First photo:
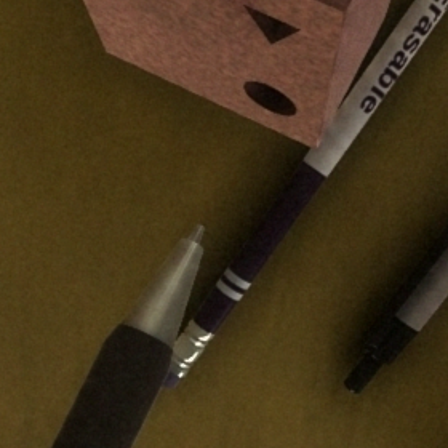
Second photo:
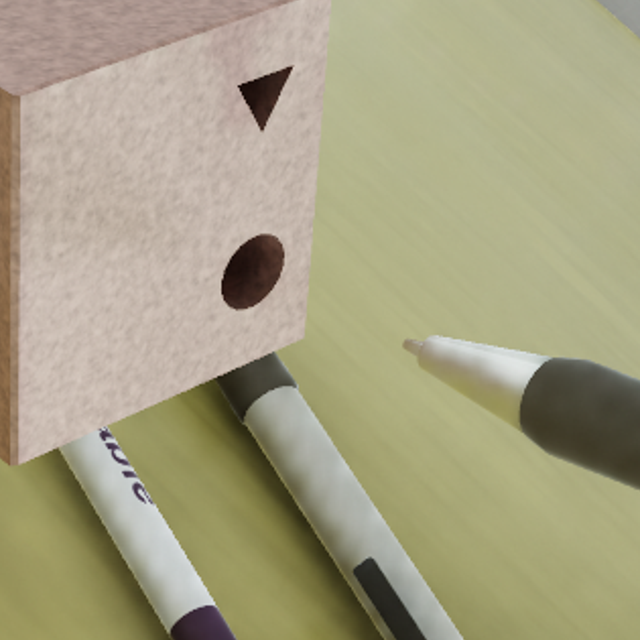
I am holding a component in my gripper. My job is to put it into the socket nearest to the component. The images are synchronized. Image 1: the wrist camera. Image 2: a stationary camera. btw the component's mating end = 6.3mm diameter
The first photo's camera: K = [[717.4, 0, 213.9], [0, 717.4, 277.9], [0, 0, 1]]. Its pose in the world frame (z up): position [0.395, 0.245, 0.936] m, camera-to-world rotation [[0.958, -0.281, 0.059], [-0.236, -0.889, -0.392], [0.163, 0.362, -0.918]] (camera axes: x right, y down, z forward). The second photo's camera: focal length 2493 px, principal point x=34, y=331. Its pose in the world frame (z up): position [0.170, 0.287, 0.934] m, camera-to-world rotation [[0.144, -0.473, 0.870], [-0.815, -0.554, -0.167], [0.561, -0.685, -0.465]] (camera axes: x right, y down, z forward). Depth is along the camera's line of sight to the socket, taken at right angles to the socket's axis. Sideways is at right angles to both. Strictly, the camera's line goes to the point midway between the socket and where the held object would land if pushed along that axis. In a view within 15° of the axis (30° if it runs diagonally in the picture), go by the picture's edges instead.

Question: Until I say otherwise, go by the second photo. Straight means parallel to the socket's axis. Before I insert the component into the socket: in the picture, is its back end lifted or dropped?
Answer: Lifted
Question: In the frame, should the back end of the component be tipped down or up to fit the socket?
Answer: down
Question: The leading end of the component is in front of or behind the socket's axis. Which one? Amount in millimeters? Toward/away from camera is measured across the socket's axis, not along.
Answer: In front, 2 mm
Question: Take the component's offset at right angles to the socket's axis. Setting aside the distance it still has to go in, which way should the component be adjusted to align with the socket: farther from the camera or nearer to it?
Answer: Farther
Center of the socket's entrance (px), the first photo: x=269, y=99
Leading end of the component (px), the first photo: x=201, y=226
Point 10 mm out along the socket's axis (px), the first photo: x=240, y=154
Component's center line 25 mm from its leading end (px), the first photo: x=126, y=379
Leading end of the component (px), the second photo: x=406, y=343
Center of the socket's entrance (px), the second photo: x=253, y=272
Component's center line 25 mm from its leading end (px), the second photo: x=600, y=418
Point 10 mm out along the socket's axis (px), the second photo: x=314, y=311
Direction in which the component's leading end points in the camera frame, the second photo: [-0.65, -0.29, 0.70]
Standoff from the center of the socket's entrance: 23 mm
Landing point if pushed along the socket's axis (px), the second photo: x=256, y=250
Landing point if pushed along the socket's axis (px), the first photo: x=272, y=92
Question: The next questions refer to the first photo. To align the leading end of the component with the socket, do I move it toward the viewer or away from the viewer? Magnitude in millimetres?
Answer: Away, 3 mm
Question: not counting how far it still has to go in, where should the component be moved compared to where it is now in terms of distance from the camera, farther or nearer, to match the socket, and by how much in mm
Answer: farther, 3 mm
